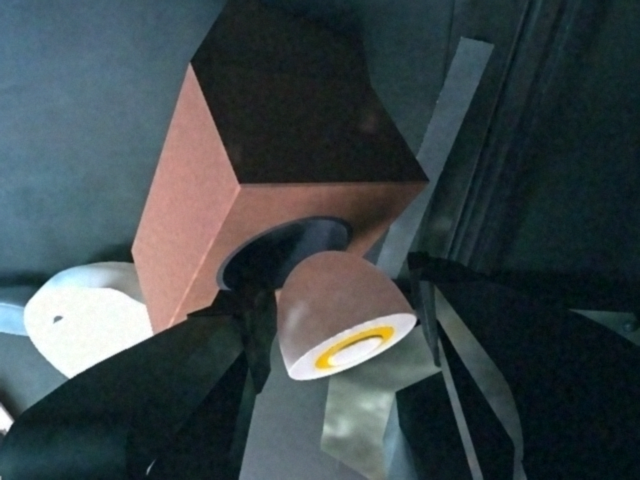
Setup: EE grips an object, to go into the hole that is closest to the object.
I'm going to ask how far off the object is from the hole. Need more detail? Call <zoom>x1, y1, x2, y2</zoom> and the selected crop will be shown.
<zoom>120, 90, 440, 410</zoom>
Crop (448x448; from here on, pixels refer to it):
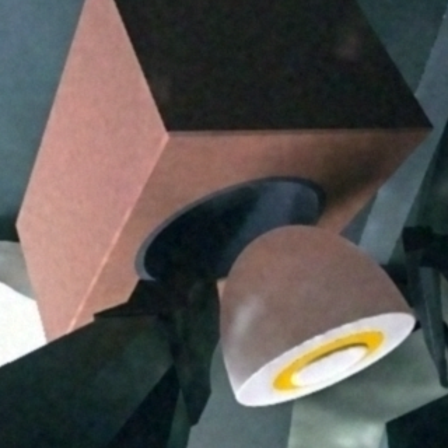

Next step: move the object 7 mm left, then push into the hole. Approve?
Yes. It's already straight, so go ahead.

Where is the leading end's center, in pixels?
(270, 237)

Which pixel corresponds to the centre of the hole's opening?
(233, 237)

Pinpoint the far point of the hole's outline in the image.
(249, 268)

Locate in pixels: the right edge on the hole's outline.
(318, 200)

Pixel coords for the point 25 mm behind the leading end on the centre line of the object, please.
(319, 344)

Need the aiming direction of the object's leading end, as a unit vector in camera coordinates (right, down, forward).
[-0.38, -0.81, 0.45]

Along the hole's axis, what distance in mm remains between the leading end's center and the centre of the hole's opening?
4 mm

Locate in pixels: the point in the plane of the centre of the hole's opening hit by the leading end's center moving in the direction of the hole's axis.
(264, 223)

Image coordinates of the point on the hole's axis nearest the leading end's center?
(239, 251)
